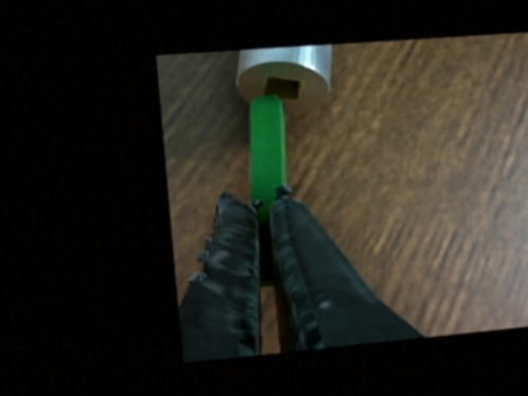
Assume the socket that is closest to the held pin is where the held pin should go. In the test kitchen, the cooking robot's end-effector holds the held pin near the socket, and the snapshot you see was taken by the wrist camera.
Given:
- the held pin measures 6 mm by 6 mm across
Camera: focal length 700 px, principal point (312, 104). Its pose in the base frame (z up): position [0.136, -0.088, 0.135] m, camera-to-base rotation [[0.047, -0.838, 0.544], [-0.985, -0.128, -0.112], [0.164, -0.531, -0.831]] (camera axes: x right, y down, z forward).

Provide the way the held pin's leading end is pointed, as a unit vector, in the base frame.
[1.00, 0.10, -0.01]
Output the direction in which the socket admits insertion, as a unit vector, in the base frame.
[1.00, 0.00, 0.00]
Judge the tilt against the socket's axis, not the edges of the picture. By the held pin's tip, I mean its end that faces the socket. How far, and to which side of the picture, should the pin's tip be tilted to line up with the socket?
6° to the right
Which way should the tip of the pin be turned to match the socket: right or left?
Right
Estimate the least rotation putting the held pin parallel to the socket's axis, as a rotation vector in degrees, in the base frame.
[0, 0, -6]
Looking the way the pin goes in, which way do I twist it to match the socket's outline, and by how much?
Clockwise, 14°
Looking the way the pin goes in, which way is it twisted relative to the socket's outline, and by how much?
Counterclockwise, 14°
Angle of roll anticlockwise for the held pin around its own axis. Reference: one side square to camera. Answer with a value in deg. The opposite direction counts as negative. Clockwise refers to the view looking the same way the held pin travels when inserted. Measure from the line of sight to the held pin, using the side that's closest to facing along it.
7
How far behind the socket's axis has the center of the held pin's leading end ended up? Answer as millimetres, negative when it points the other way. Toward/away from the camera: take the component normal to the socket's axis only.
0
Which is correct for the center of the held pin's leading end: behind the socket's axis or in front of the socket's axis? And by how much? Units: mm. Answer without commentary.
0 mm
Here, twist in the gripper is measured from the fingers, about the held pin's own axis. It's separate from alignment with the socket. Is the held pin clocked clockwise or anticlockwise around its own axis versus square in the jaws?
anticlockwise
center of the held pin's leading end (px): (266, 100)
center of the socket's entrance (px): (282, 88)
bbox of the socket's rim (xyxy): [263, 76, 302, 100]
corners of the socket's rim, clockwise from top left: (267, 76), (302, 81), (297, 100), (263, 95)
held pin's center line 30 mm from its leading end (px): (269, 248)
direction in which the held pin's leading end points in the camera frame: [-0.05, -0.84, 0.53]
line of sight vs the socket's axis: 56°
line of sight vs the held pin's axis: 57°
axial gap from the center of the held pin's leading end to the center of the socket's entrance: 3 mm
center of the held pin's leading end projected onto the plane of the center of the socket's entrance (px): (268, 86)
